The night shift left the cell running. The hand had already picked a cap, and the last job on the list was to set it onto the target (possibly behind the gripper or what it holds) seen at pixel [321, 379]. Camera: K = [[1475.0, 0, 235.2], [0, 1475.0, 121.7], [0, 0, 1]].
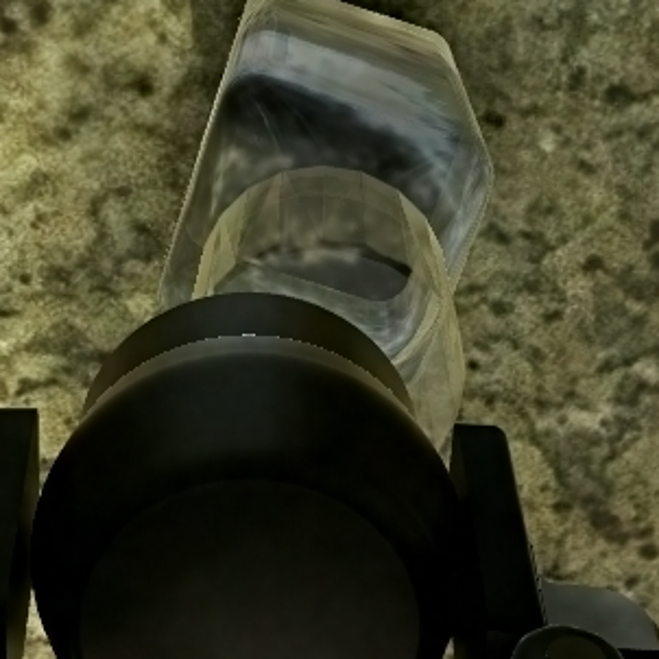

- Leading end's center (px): (247, 449)
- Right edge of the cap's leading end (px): (418, 457)
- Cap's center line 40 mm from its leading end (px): (249, 619)
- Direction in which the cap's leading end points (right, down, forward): [0.00, -0.27, 0.96]
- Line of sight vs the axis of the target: 25°
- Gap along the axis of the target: 22.8 mm
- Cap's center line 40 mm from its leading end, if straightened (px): (229, 617)
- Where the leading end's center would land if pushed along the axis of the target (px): (255, 379)
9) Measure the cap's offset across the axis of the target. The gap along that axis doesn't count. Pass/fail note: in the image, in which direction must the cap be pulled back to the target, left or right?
Right
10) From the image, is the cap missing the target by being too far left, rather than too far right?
Yes
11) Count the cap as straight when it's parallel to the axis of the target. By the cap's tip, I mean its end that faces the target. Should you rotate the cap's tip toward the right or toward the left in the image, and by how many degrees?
Toward the right, 3°
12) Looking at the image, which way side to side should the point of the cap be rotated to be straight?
Right
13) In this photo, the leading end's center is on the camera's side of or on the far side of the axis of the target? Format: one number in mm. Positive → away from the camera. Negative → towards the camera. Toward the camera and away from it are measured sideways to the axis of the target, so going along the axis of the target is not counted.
0.8
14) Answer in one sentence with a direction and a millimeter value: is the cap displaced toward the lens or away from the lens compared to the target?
It is displaced 0.8 mm away from the lens.
